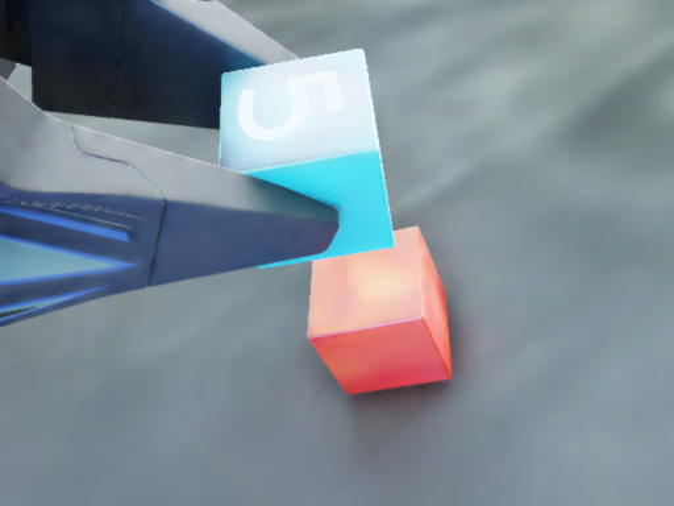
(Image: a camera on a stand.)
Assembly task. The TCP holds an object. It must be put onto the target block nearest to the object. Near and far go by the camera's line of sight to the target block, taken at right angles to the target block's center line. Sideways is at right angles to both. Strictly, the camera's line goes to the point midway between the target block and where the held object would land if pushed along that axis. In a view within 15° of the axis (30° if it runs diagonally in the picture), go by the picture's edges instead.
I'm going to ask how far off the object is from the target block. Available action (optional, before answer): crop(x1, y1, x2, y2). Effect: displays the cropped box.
crop(130, 40, 480, 390)
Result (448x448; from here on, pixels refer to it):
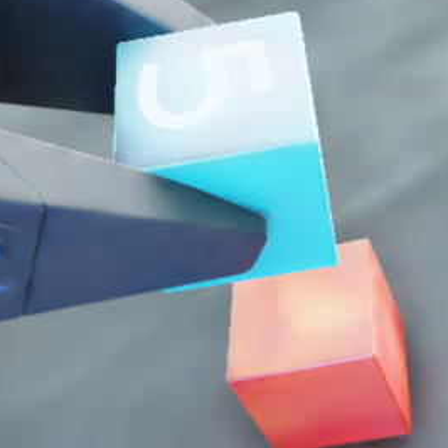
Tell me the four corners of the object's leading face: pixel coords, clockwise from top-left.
(161, 167), (319, 140), (339, 267), (162, 295)
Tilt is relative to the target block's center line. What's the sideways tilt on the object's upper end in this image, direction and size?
Right, 9°
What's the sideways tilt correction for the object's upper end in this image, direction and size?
Left, 9°
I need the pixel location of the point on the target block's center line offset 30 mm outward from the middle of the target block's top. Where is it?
(245, 207)
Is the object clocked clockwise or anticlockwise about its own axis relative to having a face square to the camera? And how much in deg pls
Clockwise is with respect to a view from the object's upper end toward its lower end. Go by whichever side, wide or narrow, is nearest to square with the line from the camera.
Clockwise, 8°
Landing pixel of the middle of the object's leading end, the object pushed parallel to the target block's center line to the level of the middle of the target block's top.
(298, 313)
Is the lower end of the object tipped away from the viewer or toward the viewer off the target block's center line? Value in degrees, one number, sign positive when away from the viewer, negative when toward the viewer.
7
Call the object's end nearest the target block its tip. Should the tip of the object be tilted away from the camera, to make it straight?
No
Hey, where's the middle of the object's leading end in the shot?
(244, 214)
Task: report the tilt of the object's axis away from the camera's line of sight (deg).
42°
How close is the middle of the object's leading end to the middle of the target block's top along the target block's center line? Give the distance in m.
0.0300 m
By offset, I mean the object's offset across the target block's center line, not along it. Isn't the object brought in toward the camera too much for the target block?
Yes
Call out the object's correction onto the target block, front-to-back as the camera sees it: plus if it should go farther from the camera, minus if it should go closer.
+1.5 mm
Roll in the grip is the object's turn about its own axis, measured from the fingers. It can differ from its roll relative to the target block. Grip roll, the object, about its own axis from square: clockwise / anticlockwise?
Anticlockwise
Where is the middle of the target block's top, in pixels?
(298, 306)
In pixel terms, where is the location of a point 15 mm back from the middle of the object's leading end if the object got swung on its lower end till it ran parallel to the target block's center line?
(212, 154)
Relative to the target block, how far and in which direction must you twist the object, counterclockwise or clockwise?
Twist it 5° clockwise.
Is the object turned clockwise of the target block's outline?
No.
